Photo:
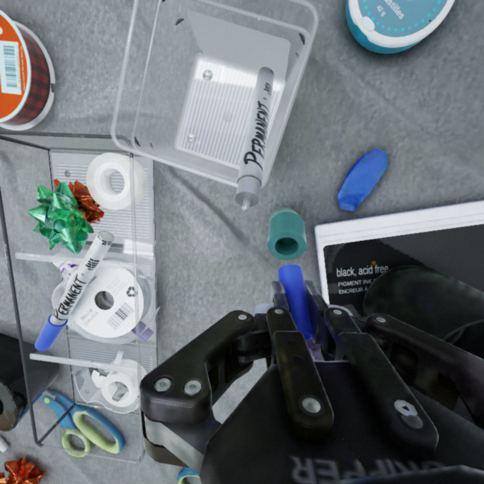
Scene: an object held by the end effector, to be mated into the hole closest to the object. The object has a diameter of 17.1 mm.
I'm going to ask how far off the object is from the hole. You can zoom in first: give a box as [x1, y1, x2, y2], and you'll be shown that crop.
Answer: [220, 190, 400, 370]
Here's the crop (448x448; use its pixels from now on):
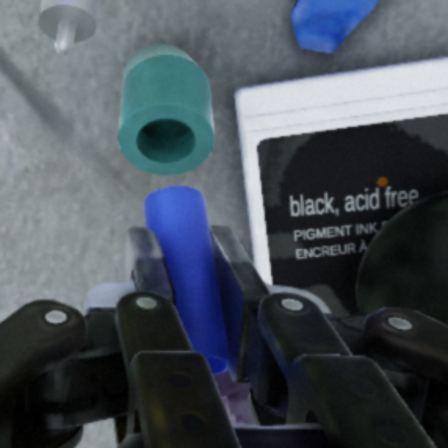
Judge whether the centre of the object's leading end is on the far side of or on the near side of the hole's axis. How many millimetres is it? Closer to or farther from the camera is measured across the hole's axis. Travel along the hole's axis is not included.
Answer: near side, 1.9 mm
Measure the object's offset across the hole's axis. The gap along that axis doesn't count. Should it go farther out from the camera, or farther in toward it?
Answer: Farther out from the camera, 1.9 mm.
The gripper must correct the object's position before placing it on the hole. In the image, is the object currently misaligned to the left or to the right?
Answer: To the right
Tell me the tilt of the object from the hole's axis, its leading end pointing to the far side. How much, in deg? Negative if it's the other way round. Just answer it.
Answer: -11
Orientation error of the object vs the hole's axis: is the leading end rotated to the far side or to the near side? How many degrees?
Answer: near side, 11 degrees
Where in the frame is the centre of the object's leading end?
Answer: (173, 202)
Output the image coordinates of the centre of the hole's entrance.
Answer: (165, 141)
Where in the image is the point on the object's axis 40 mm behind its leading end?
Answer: (195, 346)
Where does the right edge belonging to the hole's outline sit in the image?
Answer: (195, 141)
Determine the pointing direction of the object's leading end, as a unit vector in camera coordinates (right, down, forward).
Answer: [-0.01, -0.77, 0.63]
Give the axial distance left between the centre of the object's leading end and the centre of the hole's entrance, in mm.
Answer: 28.1 mm
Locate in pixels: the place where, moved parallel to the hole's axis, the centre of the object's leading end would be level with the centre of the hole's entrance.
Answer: (172, 136)
